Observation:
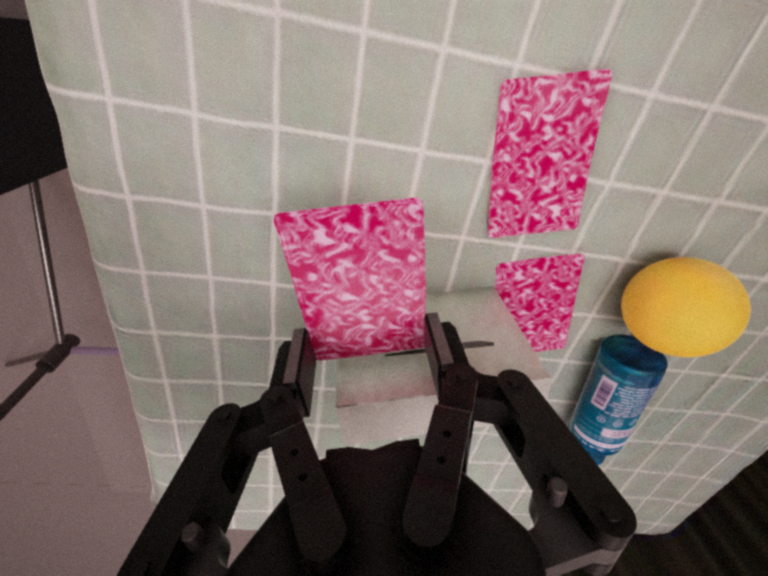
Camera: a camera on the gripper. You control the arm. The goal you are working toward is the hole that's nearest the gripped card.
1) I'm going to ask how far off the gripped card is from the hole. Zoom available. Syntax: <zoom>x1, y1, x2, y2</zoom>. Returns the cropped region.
<zoom>220, 110, 620, 510</zoom>
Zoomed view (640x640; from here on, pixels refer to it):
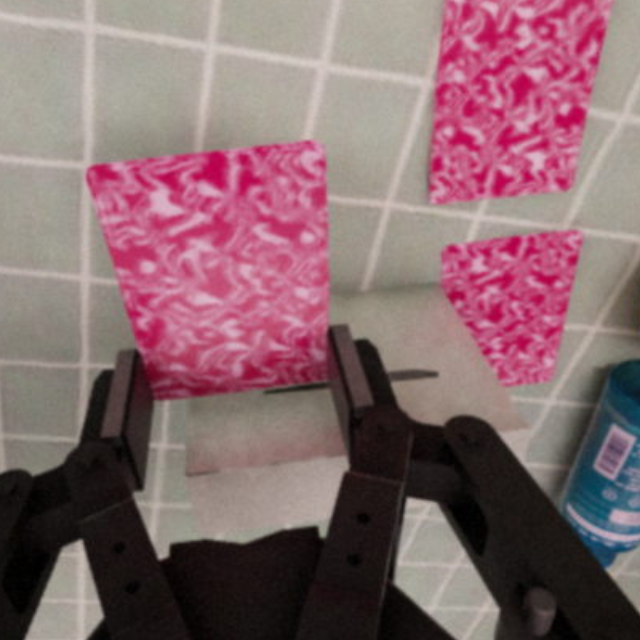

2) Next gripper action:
Tilt the gripped card's rear end 7° to the far side, pivoting on its leading end. Move the gripped card 36.7 mm right and 13.6 mm to the far side. Then push it straight in.

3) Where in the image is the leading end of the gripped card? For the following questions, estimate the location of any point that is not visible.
[242, 391]

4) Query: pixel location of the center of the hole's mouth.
[349, 380]

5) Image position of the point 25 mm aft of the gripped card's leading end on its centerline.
[234, 338]

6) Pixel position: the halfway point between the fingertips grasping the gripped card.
[237, 364]

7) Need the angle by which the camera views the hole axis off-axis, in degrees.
47

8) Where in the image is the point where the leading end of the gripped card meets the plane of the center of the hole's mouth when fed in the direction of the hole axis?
[246, 416]
